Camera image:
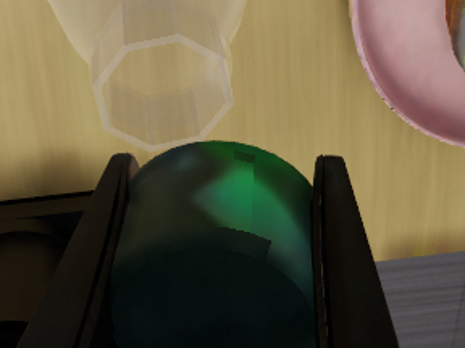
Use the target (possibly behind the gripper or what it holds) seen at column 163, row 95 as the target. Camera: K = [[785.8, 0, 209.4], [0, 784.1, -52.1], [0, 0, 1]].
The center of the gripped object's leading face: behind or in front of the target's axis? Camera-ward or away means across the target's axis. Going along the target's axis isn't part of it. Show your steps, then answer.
Leading end at (221, 225), target at (163, 95)
Gap along the axis ≈ 22.0 mm
Pushed straight on, it lands at (204, 133)
Its miss has a component of 45.0 px away from the viewer
Scale that way ≈ 4.55 px/mm
Offset = 45.0 / 4.55 = 9.9 mm
Answer: Behind
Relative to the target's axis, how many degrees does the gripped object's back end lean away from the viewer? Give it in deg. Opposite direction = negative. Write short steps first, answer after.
Leading end at (221, 225)
10 mm back along its center line: (216, 275)
If it were straight, that would be at (230, 277)
The difference has a component of 3.2 px toward the viewer
At about 4.96 px/mm, that's 3.2 / 4.96 = 0.6 mm
Its back end leans asin(0.6 / 10) = 3° that way, so its leading end points away from the viewer
Answer: -3
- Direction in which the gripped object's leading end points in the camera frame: [0.07, -0.39, 0.92]
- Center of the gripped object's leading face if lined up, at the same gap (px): (174, 183)
